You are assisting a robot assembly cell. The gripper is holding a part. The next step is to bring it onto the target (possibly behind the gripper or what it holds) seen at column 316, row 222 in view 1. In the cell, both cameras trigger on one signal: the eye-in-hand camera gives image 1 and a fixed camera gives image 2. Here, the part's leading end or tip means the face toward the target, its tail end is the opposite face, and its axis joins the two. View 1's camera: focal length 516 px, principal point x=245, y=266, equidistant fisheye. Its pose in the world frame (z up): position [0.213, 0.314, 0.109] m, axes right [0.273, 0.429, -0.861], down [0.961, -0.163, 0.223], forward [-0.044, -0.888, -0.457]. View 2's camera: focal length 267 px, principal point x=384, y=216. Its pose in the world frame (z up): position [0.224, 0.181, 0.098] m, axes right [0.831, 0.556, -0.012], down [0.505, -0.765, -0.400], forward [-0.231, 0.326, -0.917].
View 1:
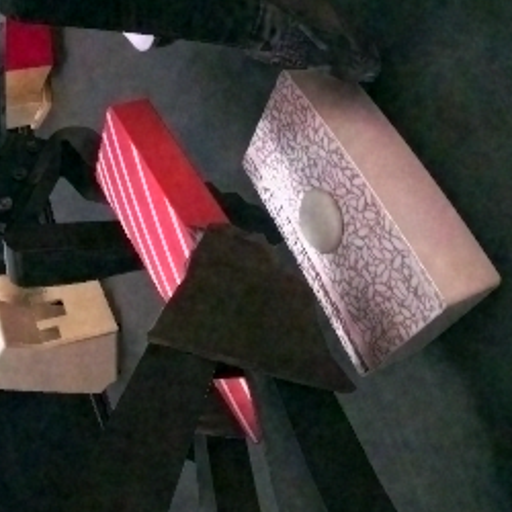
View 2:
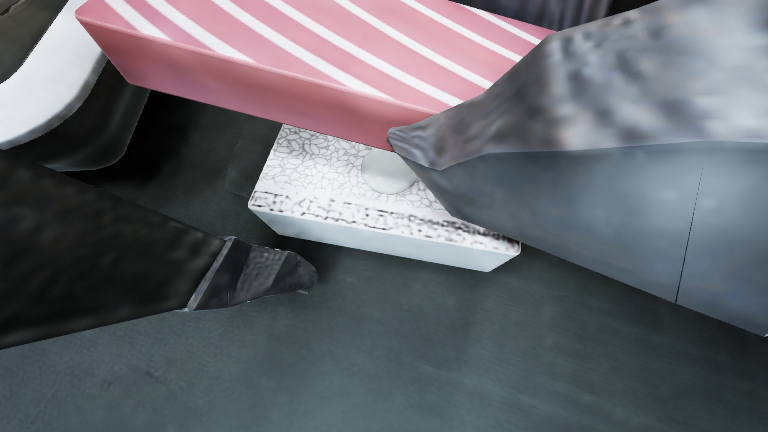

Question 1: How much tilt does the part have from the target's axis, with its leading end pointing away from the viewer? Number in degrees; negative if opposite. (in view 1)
6
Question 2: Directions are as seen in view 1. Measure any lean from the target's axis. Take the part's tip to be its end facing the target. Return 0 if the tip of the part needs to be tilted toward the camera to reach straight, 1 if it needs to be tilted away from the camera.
0
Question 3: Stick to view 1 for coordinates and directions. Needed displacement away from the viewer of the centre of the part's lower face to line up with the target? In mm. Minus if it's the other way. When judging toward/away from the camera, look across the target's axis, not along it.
-2.4
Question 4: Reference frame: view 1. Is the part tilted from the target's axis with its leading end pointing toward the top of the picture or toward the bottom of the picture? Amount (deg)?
6 degrees up
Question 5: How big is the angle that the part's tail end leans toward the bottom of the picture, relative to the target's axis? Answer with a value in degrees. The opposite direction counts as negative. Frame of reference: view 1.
6
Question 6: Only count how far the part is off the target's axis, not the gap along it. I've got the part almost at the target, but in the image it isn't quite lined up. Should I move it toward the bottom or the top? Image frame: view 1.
top
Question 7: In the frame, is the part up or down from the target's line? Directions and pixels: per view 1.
It's down from the line in the frame.
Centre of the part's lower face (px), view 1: x=213, y=254
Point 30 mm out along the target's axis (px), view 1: x=200, y=248
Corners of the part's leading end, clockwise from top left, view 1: x=145, y=94, x=342, y=385, x=287, y=423, x=127, y=166
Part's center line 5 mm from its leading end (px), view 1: x=194, y=261
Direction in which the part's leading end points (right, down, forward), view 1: [0.78, -0.32, 0.53]
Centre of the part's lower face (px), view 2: x=390, y=92
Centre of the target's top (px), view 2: x=390, y=165
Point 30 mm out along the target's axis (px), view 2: x=391, y=61
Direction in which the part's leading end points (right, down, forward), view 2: [-0.13, 0.40, 0.91]
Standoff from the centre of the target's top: 26.4 mm
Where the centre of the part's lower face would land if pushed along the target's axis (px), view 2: x=389, y=175
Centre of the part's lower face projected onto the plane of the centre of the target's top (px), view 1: x=312, y=231
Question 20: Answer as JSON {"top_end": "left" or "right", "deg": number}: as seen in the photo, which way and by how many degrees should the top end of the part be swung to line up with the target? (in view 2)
{"top_end": "left", "deg": 8}
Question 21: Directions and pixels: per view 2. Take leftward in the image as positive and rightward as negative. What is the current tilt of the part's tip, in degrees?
8°
